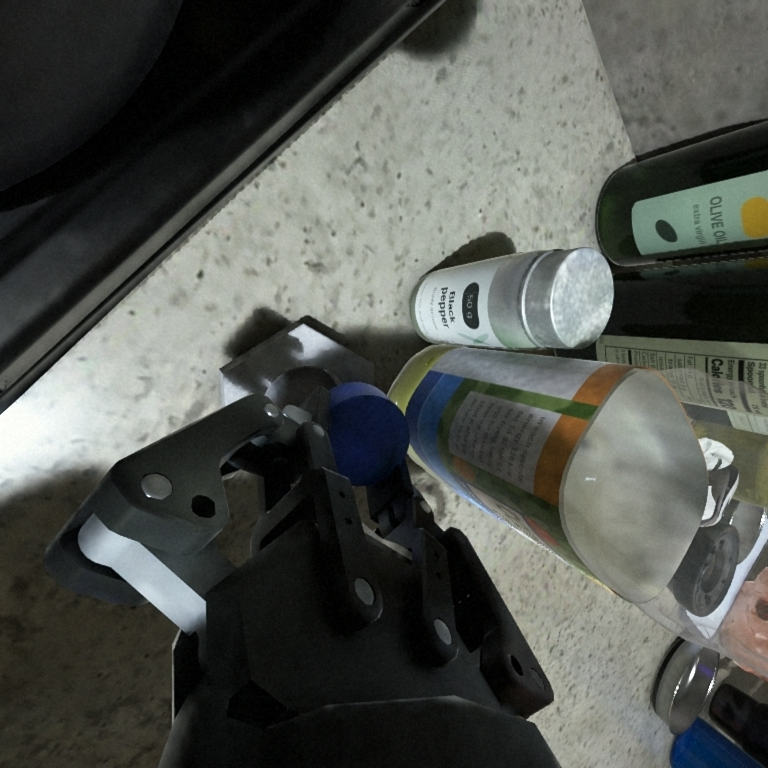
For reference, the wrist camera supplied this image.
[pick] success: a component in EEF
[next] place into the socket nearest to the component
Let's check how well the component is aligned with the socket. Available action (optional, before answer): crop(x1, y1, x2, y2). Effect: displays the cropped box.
crop(250, 310, 490, 550)
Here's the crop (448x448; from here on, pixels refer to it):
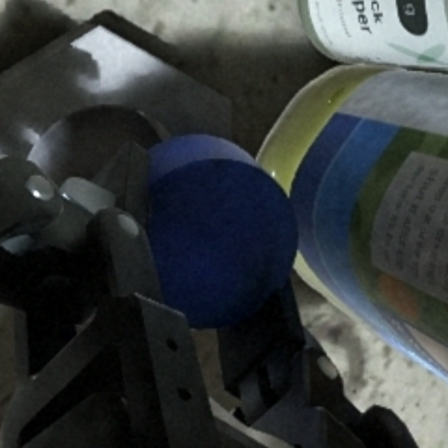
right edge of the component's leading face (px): [268, 205]
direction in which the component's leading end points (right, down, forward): [-0.27, -0.24, 0.93]
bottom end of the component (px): [192, 210]

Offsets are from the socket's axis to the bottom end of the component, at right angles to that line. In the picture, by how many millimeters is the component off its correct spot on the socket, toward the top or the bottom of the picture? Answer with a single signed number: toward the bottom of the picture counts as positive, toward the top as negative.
+3.7 mm
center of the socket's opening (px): [106, 189]

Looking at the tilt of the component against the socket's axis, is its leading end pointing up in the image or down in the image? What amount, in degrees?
up, 3°
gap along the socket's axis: 18.5 mm
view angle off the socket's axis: 22°

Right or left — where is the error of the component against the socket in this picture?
Right
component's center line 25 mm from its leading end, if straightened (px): [235, 238]
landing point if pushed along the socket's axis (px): [166, 194]
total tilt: 13°
